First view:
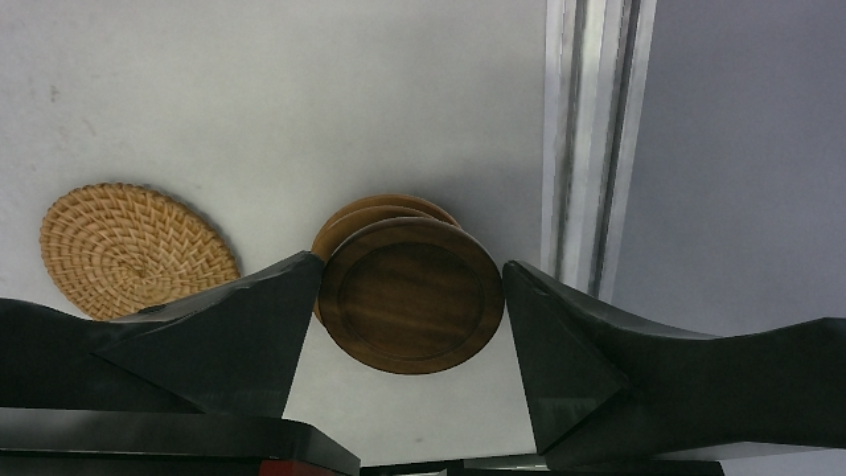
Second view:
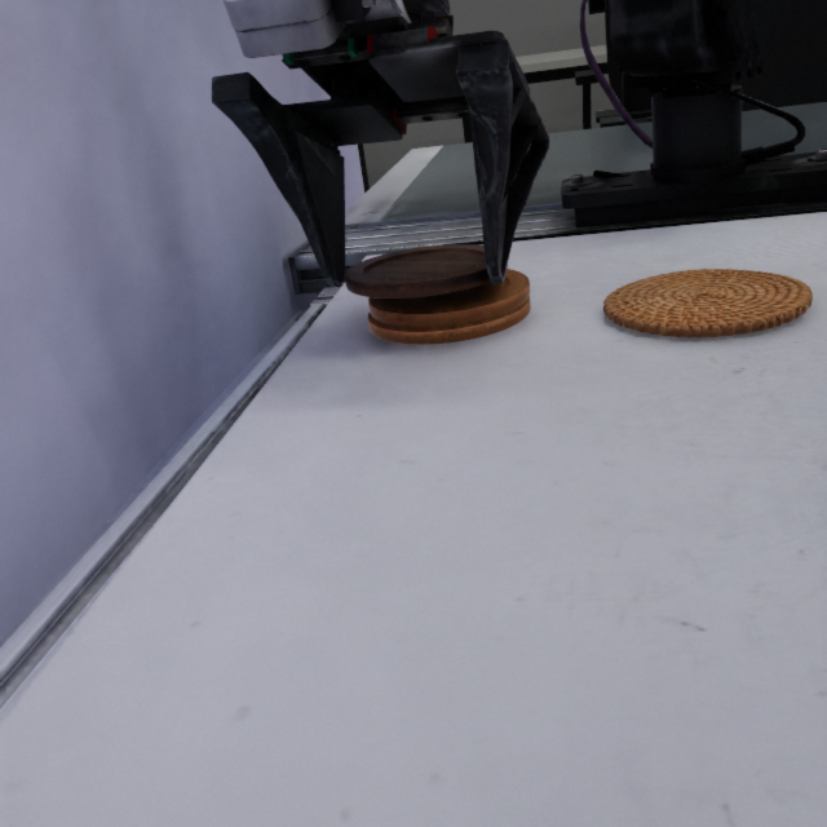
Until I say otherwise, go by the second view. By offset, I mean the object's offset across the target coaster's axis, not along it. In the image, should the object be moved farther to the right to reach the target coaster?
Yes
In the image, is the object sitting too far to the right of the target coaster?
No
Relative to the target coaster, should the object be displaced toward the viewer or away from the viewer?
Toward the viewer
